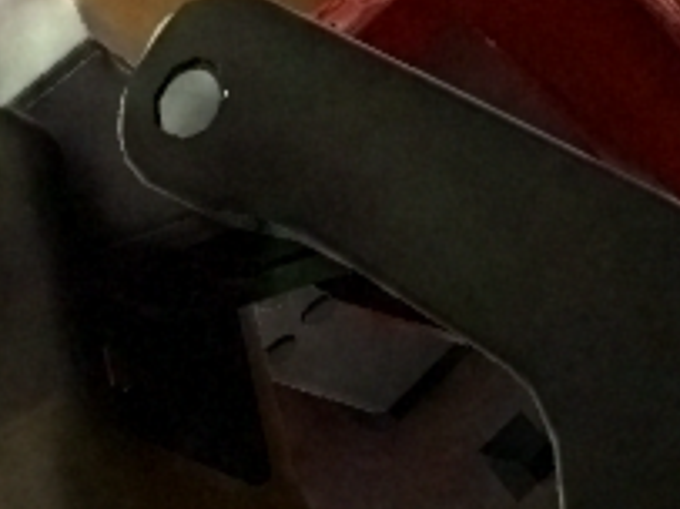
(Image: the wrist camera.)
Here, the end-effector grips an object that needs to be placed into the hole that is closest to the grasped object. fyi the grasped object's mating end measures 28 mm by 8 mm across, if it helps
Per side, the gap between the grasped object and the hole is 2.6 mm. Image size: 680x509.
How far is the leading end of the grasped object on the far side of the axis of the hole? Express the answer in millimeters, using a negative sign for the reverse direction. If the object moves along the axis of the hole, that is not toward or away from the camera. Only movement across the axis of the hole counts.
-2.8

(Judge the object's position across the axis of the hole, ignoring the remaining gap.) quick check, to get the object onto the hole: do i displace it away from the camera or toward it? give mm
away from the camera, 2.8 mm

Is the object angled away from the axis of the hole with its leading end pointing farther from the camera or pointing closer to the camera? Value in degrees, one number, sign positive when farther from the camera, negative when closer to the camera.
-3

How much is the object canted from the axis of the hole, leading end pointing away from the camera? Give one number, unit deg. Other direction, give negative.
-3

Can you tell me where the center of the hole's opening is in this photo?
[422, 339]

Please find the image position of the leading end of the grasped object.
[429, 340]

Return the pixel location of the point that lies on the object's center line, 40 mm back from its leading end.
[317, 293]

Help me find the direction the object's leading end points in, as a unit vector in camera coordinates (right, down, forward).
[0.51, 0.38, 0.77]

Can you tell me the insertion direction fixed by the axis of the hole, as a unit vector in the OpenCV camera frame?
[0.48, 0.36, 0.80]

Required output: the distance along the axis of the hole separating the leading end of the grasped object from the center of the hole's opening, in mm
4.2 mm

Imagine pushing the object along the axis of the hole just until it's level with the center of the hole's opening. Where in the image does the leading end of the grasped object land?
[438, 343]

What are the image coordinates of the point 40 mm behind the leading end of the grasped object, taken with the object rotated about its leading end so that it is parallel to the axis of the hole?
[328, 299]
